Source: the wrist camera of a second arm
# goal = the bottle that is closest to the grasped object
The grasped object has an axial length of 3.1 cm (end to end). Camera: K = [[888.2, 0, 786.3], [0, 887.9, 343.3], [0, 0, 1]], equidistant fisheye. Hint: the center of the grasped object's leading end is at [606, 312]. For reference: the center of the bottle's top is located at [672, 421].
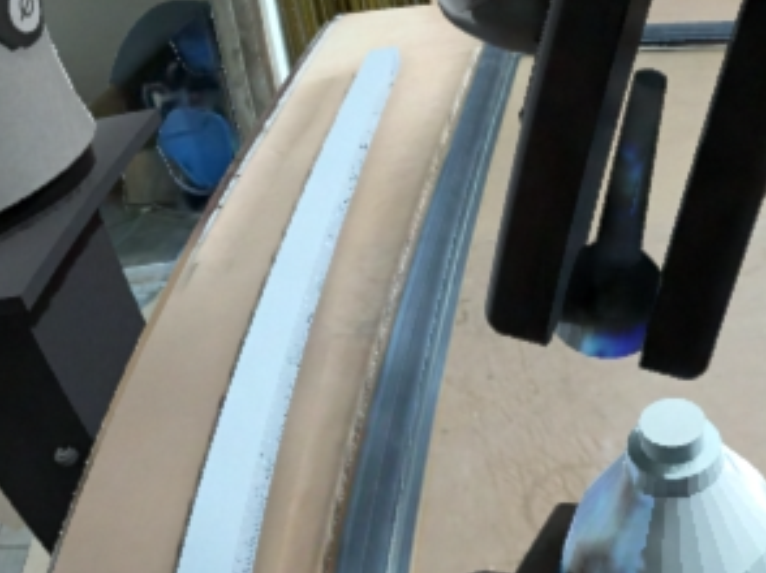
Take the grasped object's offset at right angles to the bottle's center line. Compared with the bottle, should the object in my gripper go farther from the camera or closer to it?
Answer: It should go farther from the camera.
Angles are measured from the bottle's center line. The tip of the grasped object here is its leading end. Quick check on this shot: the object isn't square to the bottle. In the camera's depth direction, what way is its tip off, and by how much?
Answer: Away from the camera, 10°
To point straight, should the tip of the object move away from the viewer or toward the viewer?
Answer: toward
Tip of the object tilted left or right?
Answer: Left
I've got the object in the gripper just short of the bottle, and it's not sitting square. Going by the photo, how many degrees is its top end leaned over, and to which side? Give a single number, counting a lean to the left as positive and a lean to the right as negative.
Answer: -10°
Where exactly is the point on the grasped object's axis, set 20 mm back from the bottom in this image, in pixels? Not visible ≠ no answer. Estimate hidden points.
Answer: [630, 173]
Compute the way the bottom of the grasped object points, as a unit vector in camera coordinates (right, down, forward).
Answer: [-0.26, 0.62, 0.74]
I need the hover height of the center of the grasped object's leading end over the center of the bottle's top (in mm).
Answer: 24.9
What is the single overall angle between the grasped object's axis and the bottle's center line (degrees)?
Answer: 14
